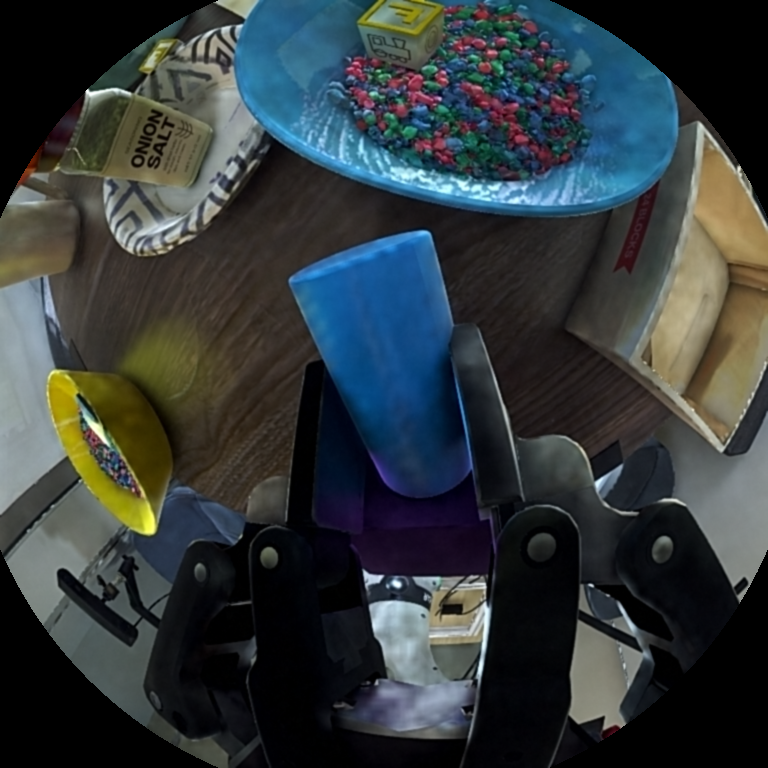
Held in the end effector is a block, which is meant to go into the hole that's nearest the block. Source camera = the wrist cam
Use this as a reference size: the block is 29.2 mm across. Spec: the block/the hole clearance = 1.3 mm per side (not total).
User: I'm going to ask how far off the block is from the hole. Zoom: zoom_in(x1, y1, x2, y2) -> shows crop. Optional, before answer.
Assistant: zoom_in(140, 190, 560, 610)
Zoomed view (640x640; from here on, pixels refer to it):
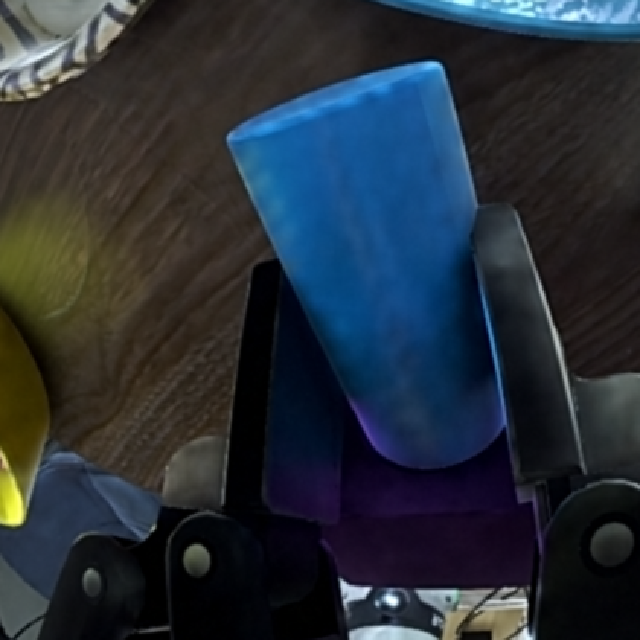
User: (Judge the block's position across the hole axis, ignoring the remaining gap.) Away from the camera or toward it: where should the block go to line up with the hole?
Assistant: Away from it
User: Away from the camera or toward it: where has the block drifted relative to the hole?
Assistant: Toward it
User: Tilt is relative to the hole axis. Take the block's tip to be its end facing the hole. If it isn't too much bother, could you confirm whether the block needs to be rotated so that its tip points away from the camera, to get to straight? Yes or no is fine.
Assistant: Yes
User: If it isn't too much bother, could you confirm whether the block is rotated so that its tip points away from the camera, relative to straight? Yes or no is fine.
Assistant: No
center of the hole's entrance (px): (432, 405)
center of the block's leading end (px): (437, 407)
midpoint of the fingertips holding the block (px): (395, 265)
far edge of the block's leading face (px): (422, 360)
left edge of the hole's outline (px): (358, 428)
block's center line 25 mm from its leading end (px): (404, 307)
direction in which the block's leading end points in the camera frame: [0.30, 0.80, 0.52]
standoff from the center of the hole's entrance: 2.4 mm
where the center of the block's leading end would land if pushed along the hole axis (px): (439, 414)
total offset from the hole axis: 2.9 mm
